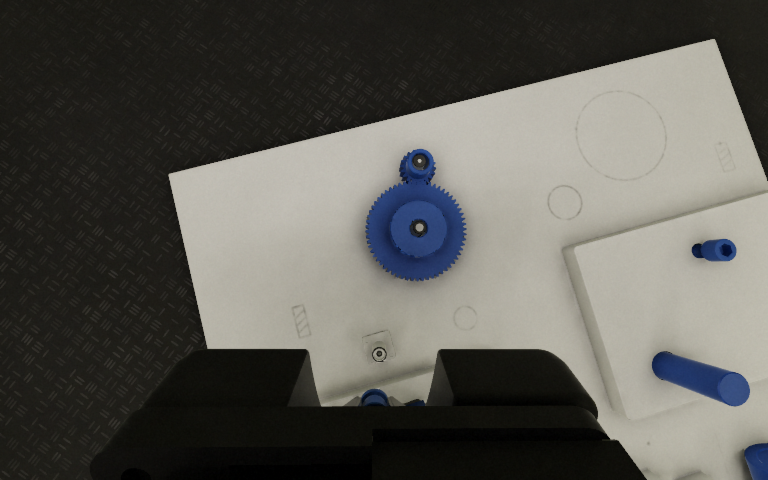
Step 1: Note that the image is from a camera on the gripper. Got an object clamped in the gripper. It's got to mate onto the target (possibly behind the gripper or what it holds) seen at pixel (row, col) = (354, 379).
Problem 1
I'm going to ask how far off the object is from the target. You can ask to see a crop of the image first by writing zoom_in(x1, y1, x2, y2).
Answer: zoom_in(330, 300, 460, 430)
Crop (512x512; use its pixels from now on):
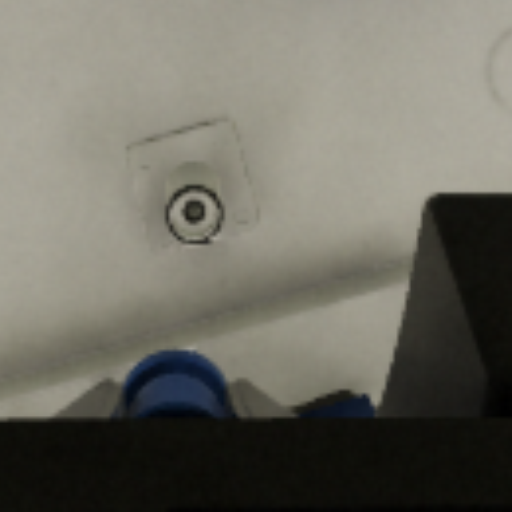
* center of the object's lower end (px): (175, 408)
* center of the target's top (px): (194, 215)
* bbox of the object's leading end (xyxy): [116, 347, 233, 469]
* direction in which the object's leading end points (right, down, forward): [-0.03, 0.10, 0.99]
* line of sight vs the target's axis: 15°
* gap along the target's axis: 2.2 cm
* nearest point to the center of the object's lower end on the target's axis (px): (197, 264)
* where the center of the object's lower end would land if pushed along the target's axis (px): (174, 341)
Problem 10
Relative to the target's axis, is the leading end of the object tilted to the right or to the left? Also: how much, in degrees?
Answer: Hard to tell from this view: somewhere between 14° left and 19° right. A closer look or another angle would help.
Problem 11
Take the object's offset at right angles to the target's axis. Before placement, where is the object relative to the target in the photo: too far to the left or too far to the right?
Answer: It's too far to the left.
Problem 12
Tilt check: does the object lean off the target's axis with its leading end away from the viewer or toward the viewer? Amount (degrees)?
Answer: Hard to tell from this view: probably between 18° toward and 14° away. A closer look or another angle would help.
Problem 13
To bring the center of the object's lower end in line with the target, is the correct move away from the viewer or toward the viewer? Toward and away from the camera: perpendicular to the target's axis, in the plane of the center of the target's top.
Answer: toward
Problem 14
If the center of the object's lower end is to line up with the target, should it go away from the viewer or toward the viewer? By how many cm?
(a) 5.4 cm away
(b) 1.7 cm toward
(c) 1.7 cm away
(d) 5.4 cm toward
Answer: b
